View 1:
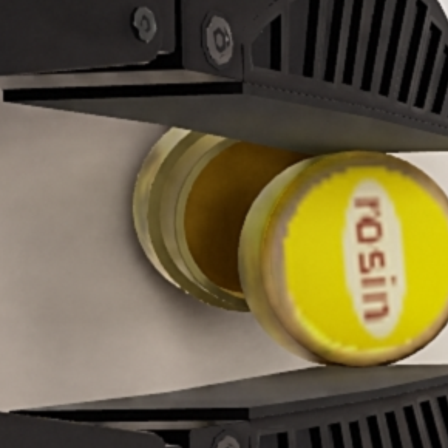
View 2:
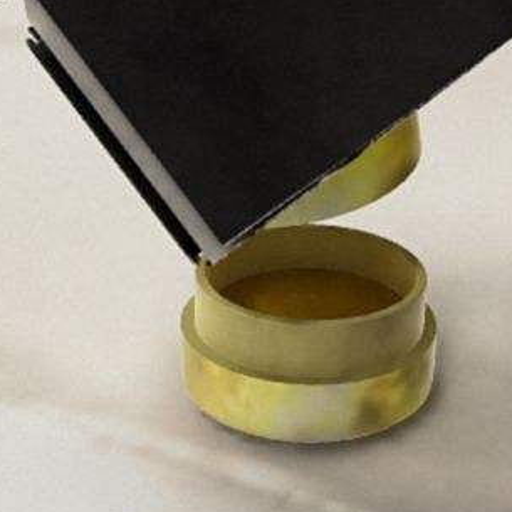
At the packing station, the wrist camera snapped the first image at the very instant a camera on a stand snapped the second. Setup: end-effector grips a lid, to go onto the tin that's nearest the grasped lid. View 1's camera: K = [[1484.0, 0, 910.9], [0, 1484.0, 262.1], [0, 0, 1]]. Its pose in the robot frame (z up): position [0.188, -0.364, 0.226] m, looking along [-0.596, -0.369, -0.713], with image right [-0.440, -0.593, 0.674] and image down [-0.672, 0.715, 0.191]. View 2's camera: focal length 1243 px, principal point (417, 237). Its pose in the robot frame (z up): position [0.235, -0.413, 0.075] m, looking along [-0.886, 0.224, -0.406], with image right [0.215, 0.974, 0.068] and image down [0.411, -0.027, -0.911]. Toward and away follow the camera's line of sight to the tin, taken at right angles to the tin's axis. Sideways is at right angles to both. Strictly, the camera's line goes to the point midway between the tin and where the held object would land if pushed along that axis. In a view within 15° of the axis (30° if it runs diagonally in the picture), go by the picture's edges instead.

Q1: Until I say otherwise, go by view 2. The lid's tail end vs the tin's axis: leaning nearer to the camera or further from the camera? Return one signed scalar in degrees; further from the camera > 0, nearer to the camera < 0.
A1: -7

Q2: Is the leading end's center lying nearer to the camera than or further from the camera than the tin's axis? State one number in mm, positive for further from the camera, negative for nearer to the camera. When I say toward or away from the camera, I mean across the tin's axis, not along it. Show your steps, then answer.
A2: View 2: leading end at (294, 160), tin at (311, 269)
View 1: leading end at (345, 260), tin at (274, 219)
Let g be the gap along the axis, d the offset away from view 2's camera, and s the offset to the right in view 2
s ≈ -2.4 mm
In view 2 it looks 12.7 mm out along the axis: 0.9 g + 0.43 d = 12.7
In view 1 it looks 10.7 mm out along the axis: 0.38 g + 0.82 d - 0.43 s = 10.7
Solving: g = 10.9 mm, d = 6.7 mm
=> +6.7

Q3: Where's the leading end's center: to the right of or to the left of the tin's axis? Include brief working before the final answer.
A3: Leading end at (294, 160), tin at (311, 269)
Gap along the axis ≈ 10.8 mm
Pushed straight on, it lands at (292, 244)
Its miss has a component of 20.6 px to the left
Scale that way ≈ 8.49 px/mm
Offset = 20.6 / 8.49 = 2.4 mm
=> Left
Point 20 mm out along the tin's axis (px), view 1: (330, 244)
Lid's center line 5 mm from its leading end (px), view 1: (362, 259)
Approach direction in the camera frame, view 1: [-0.67, -0.19, 0.71]
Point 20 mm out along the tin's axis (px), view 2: (317, 104)
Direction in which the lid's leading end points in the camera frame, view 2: [0.11, 0.84, 0.53]
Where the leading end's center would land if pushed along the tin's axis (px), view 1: (315, 246)

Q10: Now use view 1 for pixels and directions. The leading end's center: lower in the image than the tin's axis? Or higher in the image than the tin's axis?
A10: Lower

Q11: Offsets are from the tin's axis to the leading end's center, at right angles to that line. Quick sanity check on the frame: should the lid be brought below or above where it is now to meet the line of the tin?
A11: Above
